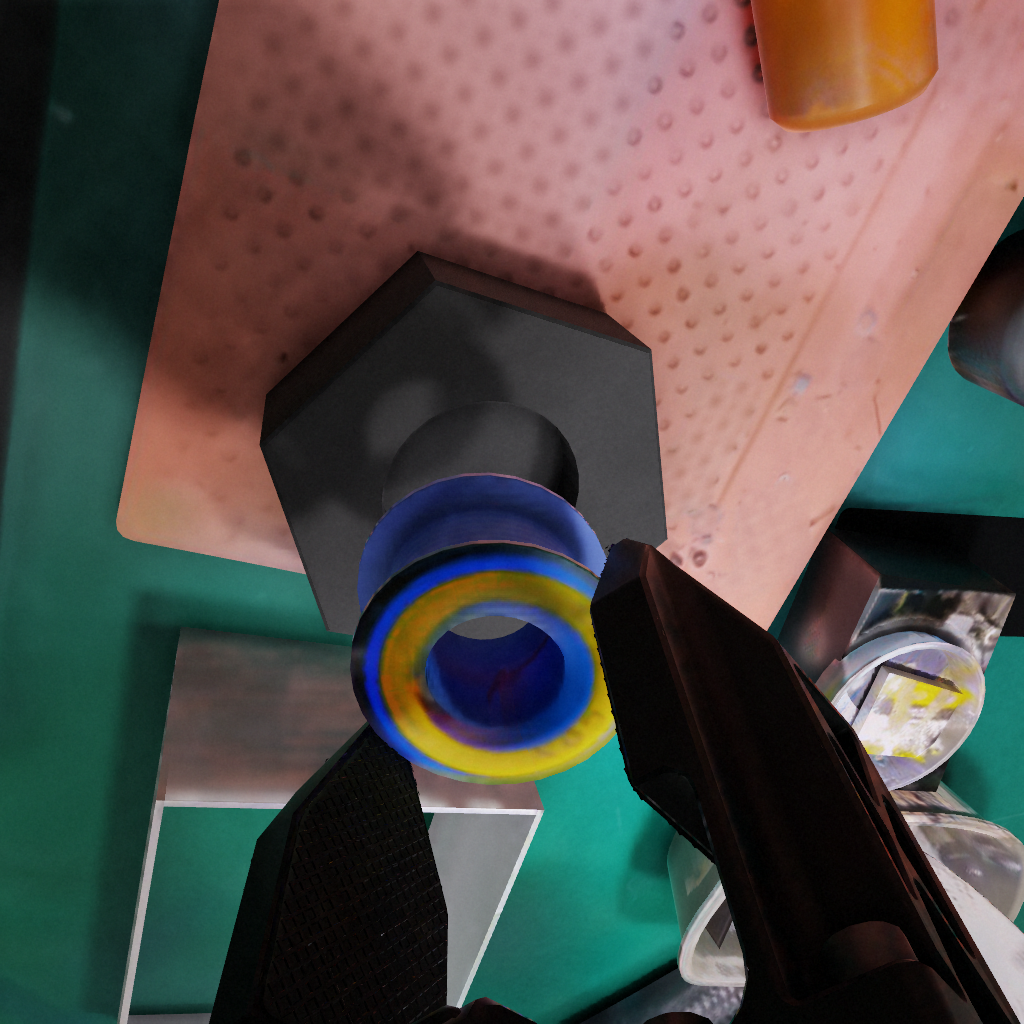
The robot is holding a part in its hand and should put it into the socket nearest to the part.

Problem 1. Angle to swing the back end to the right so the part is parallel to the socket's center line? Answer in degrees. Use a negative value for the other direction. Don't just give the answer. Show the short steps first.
Leading end at (483, 588)
20 mm back along its center line: (477, 662)
If it were straight, that would be at (508, 661)
The difference has a component of 28.8 px to the left
At about 6.74 px/mm, that's 28.8 / 6.74 = 4.3 mm
Its back end leans asin(4.3 / 20) = 12° that way, so its leading end points to the right
=> +12
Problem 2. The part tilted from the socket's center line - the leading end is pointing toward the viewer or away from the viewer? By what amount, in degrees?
away, 5 deg
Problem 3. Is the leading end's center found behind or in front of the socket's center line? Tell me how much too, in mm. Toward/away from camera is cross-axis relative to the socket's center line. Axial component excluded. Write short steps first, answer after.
Leading end at (483, 588), socket at (482, 497)
Gap along the axis ≈ 40.7 mm
Pushed straight in, it lands at (448, 485)
Its miss has a component of 23.6 px toward the viewer
Scale that way ≈ 4.1 px/mm
Offset = 23.6 / 4.1 = 5.8 mm
=> in front, 5.8 mm
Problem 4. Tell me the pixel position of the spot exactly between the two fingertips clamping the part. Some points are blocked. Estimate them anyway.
(492, 645)
